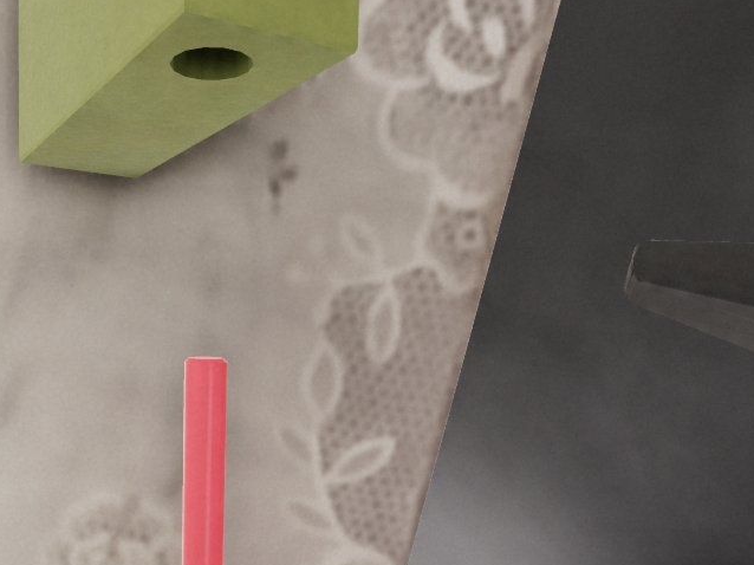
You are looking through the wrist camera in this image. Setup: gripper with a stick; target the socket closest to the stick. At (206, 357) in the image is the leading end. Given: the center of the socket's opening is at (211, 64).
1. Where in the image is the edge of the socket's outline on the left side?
(169, 64)
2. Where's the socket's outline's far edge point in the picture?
(211, 80)
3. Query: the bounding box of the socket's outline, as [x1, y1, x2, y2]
[170, 47, 253, 80]
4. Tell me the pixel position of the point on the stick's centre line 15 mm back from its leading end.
(204, 486)
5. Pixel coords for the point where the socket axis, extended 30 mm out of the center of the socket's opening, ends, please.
(208, 327)
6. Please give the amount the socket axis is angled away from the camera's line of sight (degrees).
69
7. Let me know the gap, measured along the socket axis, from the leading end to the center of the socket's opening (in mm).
33.6
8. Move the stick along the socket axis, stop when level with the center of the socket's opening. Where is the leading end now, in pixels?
(209, 52)
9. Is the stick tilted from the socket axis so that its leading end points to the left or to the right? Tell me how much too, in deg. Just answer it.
0 degrees
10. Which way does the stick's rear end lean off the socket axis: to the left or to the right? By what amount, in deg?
0 degrees
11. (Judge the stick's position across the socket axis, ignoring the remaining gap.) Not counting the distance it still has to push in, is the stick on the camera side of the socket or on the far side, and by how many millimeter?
On the camera side, 3.4 mm.
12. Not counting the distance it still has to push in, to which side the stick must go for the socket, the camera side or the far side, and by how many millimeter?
To the far side, 3.4 mm.
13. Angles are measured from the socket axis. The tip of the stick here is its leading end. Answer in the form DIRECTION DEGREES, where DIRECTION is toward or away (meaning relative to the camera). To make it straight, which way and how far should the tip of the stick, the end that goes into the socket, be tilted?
away 6
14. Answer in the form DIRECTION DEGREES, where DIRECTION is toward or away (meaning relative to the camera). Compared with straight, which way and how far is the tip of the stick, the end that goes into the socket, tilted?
toward 6
